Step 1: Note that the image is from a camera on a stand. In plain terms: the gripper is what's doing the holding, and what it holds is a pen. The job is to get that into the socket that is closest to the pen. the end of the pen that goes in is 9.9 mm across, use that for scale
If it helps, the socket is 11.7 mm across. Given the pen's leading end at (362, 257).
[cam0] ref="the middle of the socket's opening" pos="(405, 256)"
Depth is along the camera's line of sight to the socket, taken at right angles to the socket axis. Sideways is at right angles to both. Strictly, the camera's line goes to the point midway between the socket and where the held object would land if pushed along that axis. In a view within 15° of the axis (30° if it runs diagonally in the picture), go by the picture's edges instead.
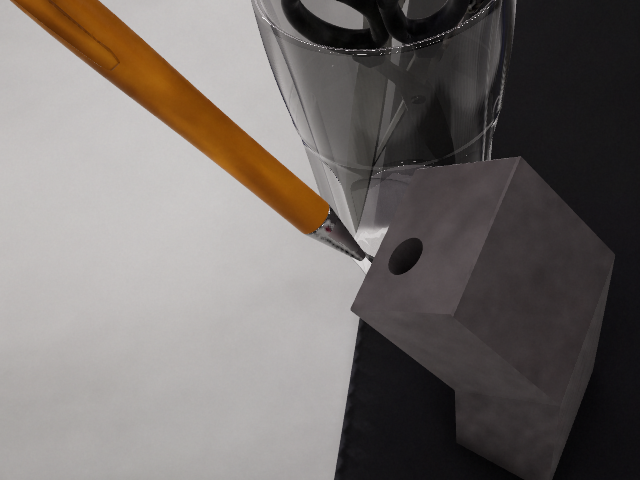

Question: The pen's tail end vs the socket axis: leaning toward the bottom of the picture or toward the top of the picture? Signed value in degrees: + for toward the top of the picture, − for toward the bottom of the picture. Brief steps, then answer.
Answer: Leading end at (362, 257)
50 mm back along its center line: (221, 140)
If it were straight, that would be at (221, 142)
The difference has a component of 1.3 px toward the top of the picture
At about 4.33 px/mm, that's 1.3 / 4.33 = 0.3 mm
Its tail end leans asin(0.3 / 50) = 0° that way
Answer: 0
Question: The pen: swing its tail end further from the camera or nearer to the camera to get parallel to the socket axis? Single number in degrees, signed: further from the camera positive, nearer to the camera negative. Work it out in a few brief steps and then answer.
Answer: Leading end at (362, 257)
50 mm back along its center line: (221, 140)
If it were straight, that would be at (221, 142)
The difference has a component of 0.7 px further from the camera
At about 1.6 px/mm, that's 0.7 / 1.6 = 0.4 mm
Its tail end leans asin(0.4 / 50) = 0° that way
Answer: 0
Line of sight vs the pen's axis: 58°
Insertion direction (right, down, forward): [0.67, 0.54, 0.50]
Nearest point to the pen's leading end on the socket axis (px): (376, 232)
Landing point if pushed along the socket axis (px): (391, 281)
